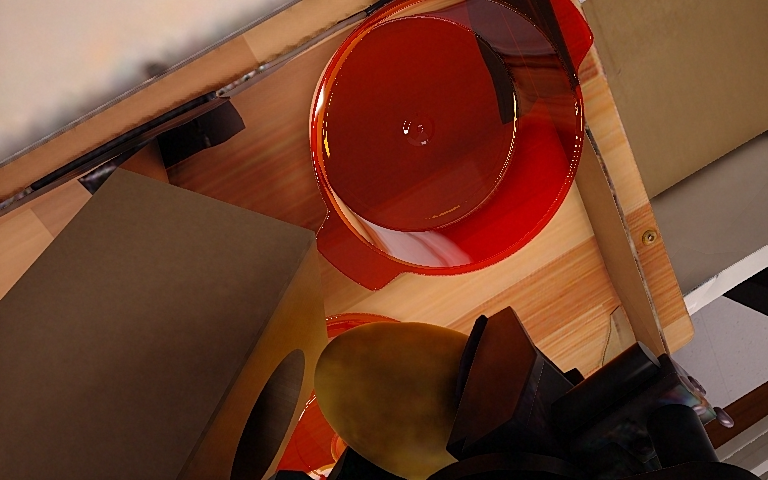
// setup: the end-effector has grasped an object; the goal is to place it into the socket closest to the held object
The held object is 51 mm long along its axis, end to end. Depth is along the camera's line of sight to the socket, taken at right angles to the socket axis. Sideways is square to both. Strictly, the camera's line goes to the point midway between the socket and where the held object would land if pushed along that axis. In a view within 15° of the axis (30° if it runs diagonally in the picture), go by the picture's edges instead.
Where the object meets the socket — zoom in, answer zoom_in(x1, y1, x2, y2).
zoom_in(120, 40, 560, 480)
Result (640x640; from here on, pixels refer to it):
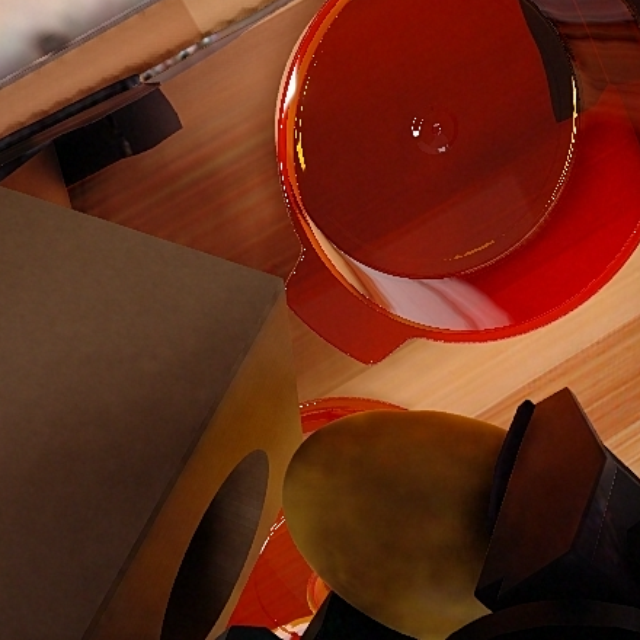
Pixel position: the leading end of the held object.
(289, 469)
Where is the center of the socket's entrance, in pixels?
(219, 557)
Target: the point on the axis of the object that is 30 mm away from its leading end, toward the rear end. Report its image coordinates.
(472, 533)
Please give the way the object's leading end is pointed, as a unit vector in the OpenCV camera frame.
[-0.94, -0.27, 0.22]
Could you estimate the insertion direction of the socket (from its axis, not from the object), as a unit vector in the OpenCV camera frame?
[-0.94, -0.30, 0.18]
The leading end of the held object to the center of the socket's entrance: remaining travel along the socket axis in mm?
5.4 mm
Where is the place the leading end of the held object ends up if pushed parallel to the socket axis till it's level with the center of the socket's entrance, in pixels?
(258, 458)
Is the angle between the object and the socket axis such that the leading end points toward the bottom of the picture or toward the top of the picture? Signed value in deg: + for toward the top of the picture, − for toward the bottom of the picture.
-1
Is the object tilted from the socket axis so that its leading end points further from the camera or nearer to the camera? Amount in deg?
Further, 3 degrees
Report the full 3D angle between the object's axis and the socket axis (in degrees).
3 degrees
